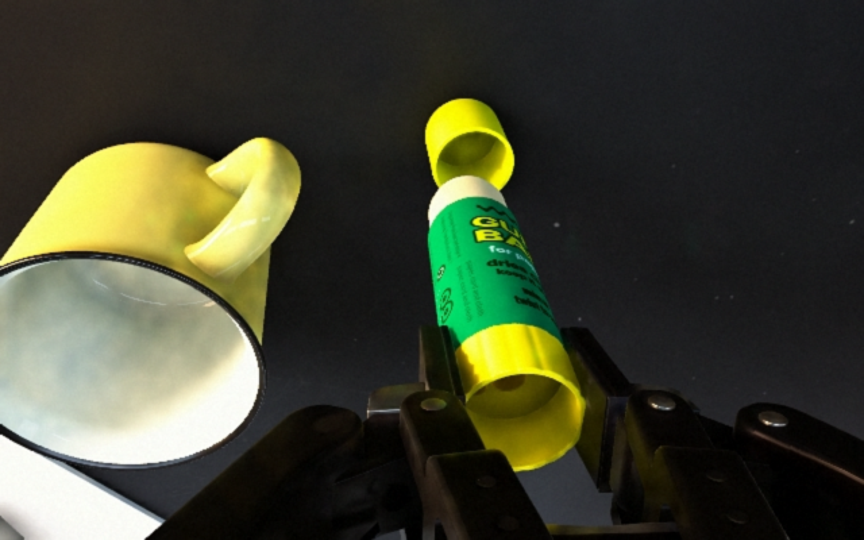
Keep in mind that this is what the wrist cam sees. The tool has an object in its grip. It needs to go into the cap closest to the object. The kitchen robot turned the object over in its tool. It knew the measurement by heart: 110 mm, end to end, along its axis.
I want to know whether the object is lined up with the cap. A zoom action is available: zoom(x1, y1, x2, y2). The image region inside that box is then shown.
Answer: zoom(280, 0, 690, 410)
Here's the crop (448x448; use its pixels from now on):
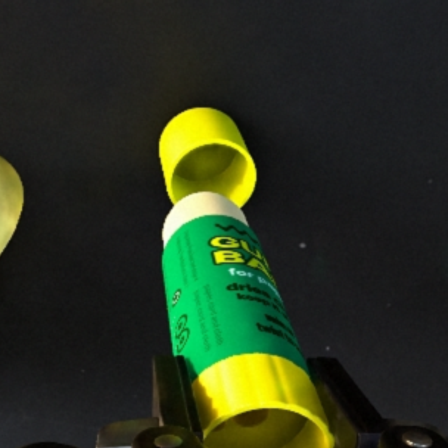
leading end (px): [203, 226]
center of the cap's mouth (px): [211, 181]
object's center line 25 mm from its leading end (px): [212, 262]
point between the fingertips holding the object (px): [241, 397]
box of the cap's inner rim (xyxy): [171, 143, 251, 216]
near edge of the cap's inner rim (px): [200, 145]
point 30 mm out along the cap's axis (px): [226, 227]
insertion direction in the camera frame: [-0.11, -0.59, 0.80]
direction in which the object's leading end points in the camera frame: [-0.06, -0.50, 0.86]
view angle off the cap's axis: 29°
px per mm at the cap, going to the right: 3.0
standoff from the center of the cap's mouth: 18.7 mm
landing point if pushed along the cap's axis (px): [195, 198]

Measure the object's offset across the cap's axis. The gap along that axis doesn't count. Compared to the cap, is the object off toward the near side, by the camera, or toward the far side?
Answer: Toward the far side, 4.6 mm.

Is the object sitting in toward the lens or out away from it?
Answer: out

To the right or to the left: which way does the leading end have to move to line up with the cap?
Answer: right

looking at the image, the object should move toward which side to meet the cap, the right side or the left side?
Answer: the right side

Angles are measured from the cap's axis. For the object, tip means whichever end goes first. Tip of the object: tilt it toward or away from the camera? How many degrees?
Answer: Toward, 7°

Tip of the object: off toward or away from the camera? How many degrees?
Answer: Away, 7°
